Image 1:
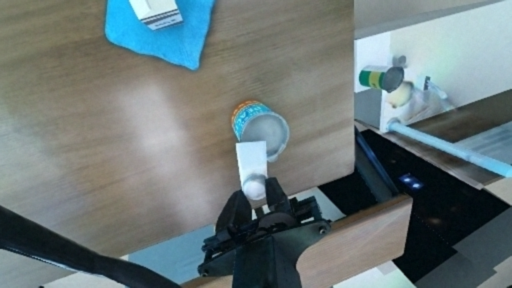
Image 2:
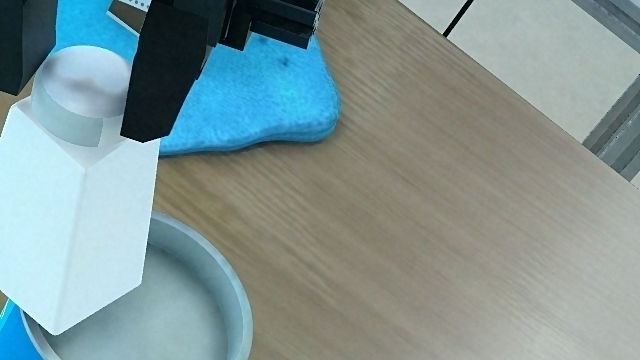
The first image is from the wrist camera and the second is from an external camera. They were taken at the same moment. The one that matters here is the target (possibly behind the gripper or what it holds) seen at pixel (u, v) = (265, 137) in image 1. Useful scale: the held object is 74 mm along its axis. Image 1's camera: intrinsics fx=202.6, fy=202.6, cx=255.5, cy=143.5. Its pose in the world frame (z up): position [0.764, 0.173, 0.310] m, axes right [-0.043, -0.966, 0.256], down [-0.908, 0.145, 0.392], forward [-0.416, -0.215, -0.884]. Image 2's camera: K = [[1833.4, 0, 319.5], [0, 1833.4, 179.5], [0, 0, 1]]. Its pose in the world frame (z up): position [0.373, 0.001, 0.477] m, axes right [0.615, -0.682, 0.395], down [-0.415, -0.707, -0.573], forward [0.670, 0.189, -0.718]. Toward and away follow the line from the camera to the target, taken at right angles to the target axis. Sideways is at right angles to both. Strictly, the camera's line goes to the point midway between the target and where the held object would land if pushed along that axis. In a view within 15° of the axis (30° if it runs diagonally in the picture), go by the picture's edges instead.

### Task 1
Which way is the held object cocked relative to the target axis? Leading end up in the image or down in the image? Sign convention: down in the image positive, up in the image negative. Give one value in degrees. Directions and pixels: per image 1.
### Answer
-2
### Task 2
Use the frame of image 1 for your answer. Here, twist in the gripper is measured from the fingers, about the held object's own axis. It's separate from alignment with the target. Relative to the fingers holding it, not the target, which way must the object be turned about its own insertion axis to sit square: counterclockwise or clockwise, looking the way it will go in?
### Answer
Counterclockwise
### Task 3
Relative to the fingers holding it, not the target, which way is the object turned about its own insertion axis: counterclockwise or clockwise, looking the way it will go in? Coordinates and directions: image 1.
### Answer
Clockwise
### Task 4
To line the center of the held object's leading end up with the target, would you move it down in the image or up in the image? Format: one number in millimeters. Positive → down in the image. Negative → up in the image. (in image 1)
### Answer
-17.9
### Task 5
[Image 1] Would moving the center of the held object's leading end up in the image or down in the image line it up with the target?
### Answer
Up
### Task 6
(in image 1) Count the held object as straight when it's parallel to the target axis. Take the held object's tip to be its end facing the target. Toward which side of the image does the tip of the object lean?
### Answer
Right
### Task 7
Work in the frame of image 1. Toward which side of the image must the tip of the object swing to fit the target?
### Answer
Left
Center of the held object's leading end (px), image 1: (251, 153)
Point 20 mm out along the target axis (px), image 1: (270, 143)
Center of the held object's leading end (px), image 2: (50, 269)
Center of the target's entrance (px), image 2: (138, 305)
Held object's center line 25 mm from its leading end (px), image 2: (65, 207)
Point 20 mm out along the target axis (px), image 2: (163, 265)
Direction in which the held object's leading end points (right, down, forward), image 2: [-0.26, 0.67, 0.69]
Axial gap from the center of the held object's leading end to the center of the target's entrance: 5.1 mm
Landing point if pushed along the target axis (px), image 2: (44, 279)
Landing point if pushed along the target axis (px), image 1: (250, 151)
